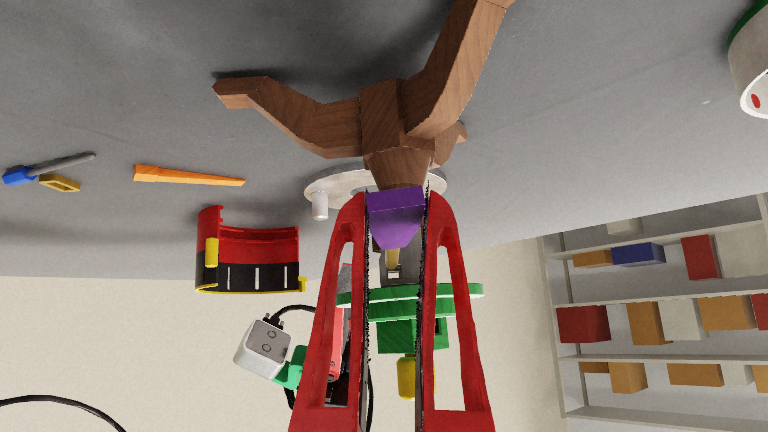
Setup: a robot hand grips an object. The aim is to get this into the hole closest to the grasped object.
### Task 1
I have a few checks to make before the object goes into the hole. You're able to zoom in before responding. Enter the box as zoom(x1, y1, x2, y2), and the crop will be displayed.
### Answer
zoom(360, 220, 460, 320)
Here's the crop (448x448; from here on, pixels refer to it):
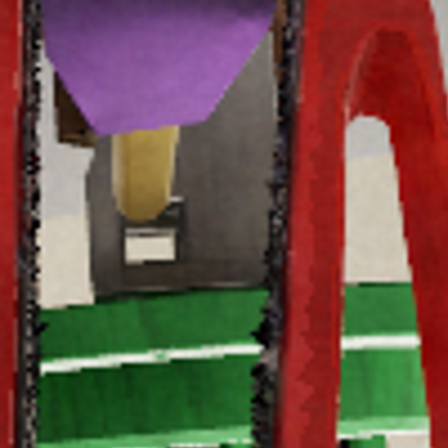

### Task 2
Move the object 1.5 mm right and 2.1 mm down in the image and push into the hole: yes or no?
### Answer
No. Swing the object's back end 6° down in the image, pivoting on its leading end. Twist it 5° clockwise, as seen from its back end. Then make that move, and guide it straight in.
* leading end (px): [139, 197]
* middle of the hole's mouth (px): [153, 231]
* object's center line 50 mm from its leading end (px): [150, 29]
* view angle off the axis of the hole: 7°
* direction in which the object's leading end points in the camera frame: [0.00, 0.34, 0.94]

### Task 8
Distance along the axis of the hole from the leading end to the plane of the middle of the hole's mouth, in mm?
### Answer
Can't tell exactly from nearly end-on: probably 0 to 13 mm. A look from the side would settle it.
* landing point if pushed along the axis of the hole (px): [138, 210]
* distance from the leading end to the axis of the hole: 2.6 mm
